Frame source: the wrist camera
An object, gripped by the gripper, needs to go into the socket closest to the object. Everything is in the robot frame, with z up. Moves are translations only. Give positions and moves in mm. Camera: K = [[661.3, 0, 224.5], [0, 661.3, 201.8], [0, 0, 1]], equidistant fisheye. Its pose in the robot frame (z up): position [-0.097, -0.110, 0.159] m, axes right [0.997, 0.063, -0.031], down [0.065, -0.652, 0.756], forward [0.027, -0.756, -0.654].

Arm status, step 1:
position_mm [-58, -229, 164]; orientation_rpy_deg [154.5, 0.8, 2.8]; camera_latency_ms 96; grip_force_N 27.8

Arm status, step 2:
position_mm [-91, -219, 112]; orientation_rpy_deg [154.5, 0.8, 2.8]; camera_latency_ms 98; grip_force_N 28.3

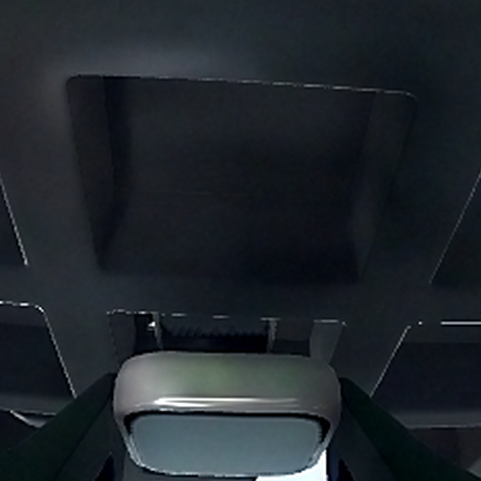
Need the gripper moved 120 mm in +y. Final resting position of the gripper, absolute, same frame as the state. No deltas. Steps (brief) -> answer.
Now at [-91, -219, 112]
Move by [0, 120, 0]
x: -91 + 0 = -91
y: -219 + 120 = -99
z: 112 + 0 = 112
Final answer: [-91, -99, 112]

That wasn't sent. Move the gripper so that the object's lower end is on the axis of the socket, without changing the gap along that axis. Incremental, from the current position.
[0, 15, 0]
